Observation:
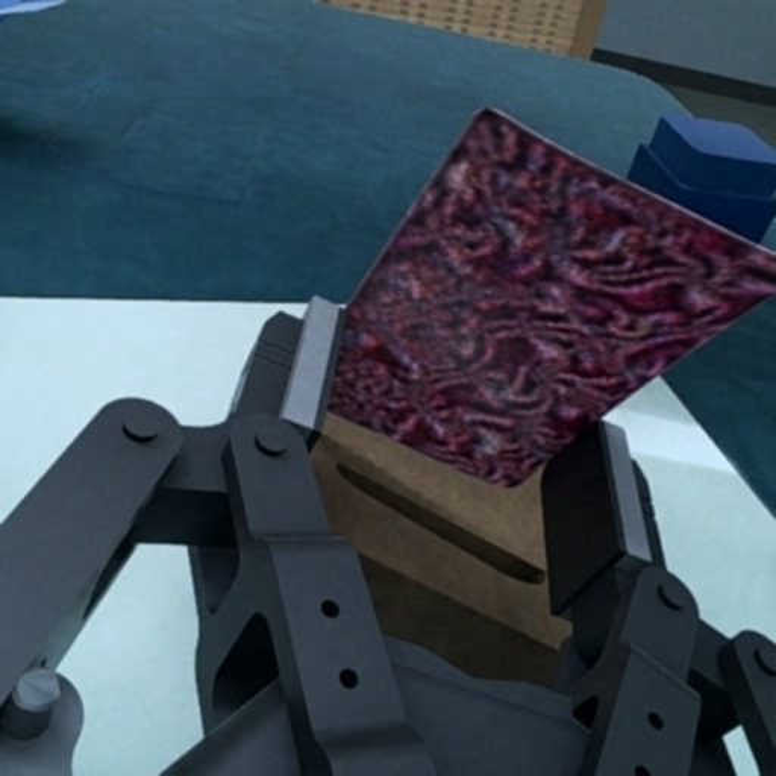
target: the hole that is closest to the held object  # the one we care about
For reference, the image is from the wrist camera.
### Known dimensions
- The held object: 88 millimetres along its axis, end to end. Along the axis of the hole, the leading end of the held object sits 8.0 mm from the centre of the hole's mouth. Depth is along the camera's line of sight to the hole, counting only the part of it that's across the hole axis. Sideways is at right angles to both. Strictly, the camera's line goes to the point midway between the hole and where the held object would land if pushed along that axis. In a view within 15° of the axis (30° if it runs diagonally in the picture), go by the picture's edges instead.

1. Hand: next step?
Swing the held object's rear end 13 degrees farther from the camera, pivoting on its leading end. Move the held object 20.8 mm down in the image and 1.7 mm farther from the camera. Then slide it straight in.
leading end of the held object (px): (406, 444)
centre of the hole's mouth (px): (445, 531)
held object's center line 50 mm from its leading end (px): (520, 330)
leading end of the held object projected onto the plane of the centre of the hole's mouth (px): (386, 461)
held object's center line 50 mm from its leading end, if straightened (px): (558, 317)
